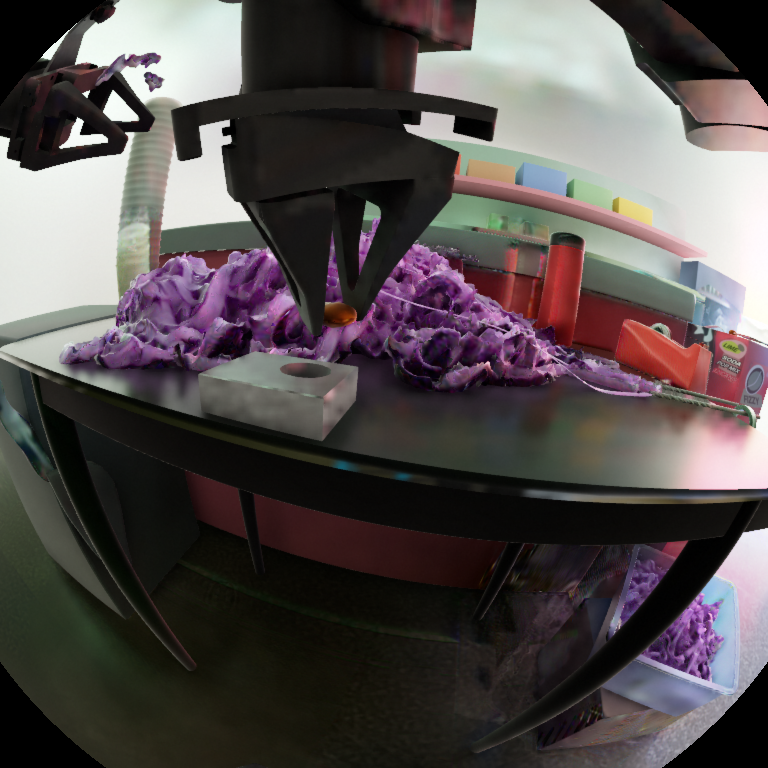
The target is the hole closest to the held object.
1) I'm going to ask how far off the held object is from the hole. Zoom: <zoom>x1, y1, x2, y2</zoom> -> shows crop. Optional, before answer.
<zoom>230, 260, 410, 440</zoom>
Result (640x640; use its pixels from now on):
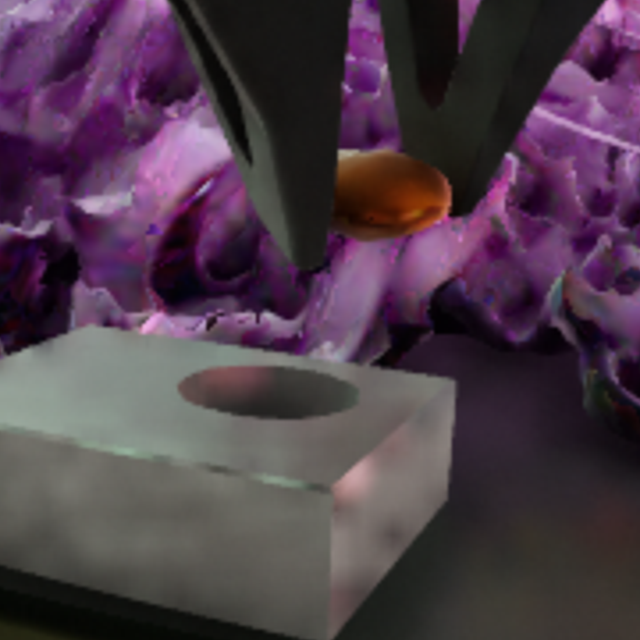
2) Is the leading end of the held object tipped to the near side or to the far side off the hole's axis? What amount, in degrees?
Far side, 2°
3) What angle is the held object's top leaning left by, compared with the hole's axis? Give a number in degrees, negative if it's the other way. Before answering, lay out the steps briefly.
Leading end at (366, 241)
10 mm back along its center line: (370, 167)
If it were straight, that would be at (371, 166)
The difference has a component of 1.8 px left
At about 7.59 px/mm, that's 1.8 / 7.59 = 0.2 mm
Its top leans asin(0.2 / 10) = 1° that way, so its leading end points right
So: +1
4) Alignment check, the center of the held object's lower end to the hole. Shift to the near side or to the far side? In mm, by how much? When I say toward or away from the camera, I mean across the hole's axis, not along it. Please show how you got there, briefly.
Leading end at (366, 241), hole at (268, 389)
Gap along the axis ≈ 16.9 mm
Pushed straight in, it lands at (357, 363)
Its miss has a component of 30.5 px to the far side
Scale that way ≈ 2.1 px/mm
Offset = 30.5 / 2.1 = 14.5 mm
So: Near side, 14.5 mm
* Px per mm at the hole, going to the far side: 2.3
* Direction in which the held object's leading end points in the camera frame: [-0.09, 0.93, 0.35]
